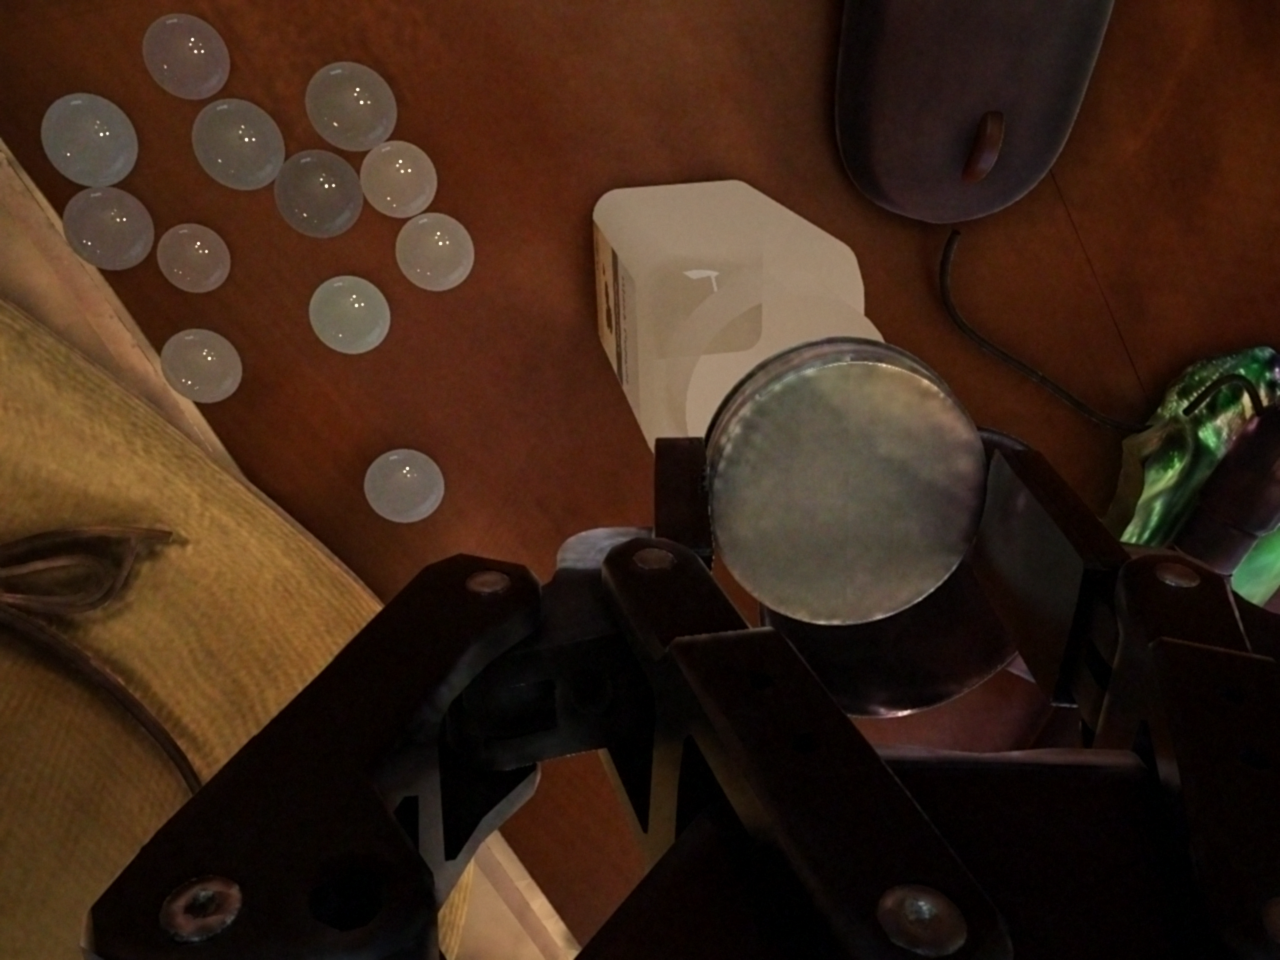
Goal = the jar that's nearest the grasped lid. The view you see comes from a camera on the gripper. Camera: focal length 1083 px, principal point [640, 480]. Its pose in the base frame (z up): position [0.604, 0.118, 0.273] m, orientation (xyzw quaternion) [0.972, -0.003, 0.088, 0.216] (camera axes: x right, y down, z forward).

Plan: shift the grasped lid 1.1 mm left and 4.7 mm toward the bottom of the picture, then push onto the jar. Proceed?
No. That move goes the wrong way. Tilt the grasped lid's back end 9 degrees right and 7 degrees toward the bottom of the picture, pivoting on its leading end. Shift the grasped lid 1.1 mm left and 4.7 mm toward the top of the picture. Then push it straight on.
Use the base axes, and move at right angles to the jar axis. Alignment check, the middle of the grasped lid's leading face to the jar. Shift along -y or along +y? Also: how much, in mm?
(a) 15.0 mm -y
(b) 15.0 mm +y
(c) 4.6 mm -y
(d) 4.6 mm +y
d
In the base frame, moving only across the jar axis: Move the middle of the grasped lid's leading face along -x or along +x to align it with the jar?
-x
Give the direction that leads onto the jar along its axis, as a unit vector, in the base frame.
[0.00, 0.00, -1.00]
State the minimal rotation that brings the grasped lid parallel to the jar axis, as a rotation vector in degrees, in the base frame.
[7, 10, 0]
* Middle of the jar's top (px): [791, 401]
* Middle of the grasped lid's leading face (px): [833, 473]
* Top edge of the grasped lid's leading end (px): [841, 335]
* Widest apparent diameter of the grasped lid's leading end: 279 px
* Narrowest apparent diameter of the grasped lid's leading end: 258 px
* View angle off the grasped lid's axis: 21 degrees
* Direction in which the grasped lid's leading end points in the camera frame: [-0.01, -0.32, 0.95]
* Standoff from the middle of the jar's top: 20.0 mm
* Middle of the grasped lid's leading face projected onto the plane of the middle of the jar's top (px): [795, 426]
